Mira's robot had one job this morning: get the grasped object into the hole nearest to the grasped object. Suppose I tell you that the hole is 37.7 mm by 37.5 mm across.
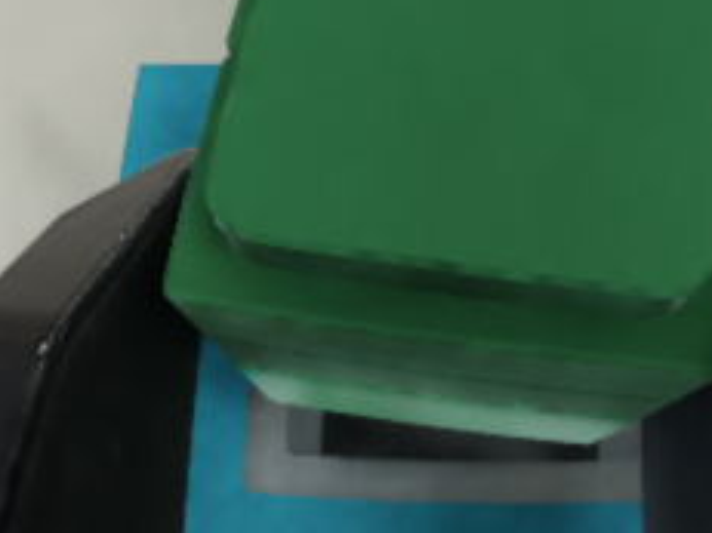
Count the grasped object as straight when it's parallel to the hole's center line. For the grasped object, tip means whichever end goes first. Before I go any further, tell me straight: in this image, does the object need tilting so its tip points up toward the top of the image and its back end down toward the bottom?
Yes
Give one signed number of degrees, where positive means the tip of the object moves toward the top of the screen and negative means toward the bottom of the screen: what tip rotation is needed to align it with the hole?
2
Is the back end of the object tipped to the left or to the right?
right
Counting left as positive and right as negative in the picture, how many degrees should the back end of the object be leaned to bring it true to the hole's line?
2°
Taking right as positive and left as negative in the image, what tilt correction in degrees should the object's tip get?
2°
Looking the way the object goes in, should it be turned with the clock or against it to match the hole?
Against it
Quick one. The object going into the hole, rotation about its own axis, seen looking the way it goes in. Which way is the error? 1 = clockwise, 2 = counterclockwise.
1
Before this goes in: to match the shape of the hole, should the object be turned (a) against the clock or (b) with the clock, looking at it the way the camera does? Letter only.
a
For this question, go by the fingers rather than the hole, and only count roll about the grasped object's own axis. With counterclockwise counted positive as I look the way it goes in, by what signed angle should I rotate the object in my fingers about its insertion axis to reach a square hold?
6°
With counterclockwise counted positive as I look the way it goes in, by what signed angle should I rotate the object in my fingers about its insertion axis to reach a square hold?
6°
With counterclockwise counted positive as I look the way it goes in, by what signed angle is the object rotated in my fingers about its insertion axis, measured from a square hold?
-6°
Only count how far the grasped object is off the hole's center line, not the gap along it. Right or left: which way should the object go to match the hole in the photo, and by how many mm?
Right, 1.5 mm
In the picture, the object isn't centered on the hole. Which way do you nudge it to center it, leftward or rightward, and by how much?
Rightward, 1.5 mm
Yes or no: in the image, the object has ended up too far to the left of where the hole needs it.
Yes
